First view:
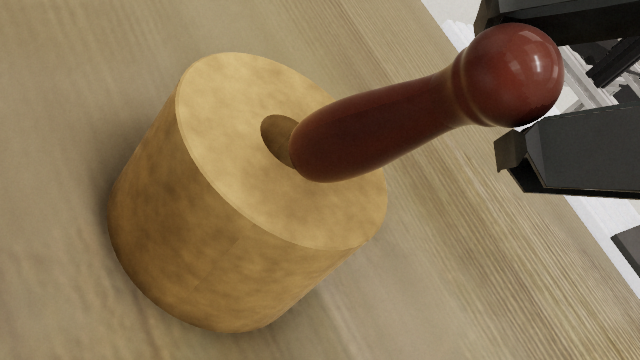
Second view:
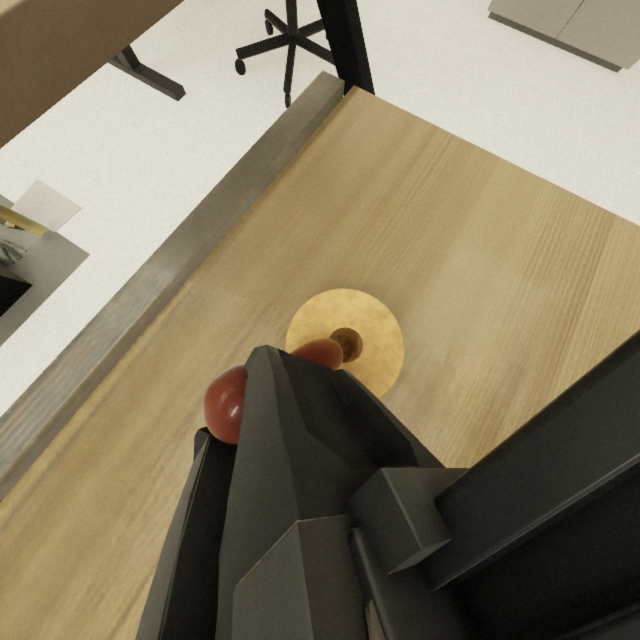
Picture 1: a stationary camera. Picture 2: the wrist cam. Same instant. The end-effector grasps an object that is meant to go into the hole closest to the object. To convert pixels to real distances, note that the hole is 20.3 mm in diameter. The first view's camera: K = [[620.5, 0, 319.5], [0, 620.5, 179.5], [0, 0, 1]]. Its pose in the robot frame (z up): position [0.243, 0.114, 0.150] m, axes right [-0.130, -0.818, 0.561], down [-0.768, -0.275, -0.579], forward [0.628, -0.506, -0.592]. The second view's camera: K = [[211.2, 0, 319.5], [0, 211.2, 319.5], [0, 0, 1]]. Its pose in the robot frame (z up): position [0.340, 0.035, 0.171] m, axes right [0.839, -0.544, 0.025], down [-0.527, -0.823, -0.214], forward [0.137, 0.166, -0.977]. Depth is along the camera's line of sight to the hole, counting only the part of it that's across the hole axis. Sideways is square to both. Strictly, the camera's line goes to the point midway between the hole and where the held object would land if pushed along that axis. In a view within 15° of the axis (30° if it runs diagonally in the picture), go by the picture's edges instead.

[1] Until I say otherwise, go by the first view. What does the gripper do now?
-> Swing the object's tail end 14° to the left and 23° away from the viewer, pivoting on its leading end. Move the object 6.3 mm to the left and 10.3 mm away from the viewer. Then guide it straight in.
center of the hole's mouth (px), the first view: [291, 142]
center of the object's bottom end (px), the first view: [314, 151]
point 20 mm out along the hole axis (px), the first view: [332, 95]
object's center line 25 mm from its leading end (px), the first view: [374, 128]
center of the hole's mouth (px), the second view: [345, 344]
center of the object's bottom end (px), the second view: [328, 354]
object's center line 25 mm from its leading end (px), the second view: [308, 365]
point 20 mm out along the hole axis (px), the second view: [351, 340]
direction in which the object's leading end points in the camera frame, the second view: [0.37, -0.04, 0.93]
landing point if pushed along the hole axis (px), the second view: [327, 355]
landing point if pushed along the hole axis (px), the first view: [293, 174]

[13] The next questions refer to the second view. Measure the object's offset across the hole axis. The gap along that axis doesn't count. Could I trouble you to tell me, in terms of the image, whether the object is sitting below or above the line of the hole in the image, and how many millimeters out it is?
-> Below, 5.9 mm

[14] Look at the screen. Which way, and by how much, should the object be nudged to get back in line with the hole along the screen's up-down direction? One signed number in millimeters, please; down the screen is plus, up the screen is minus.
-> -5.9 mm
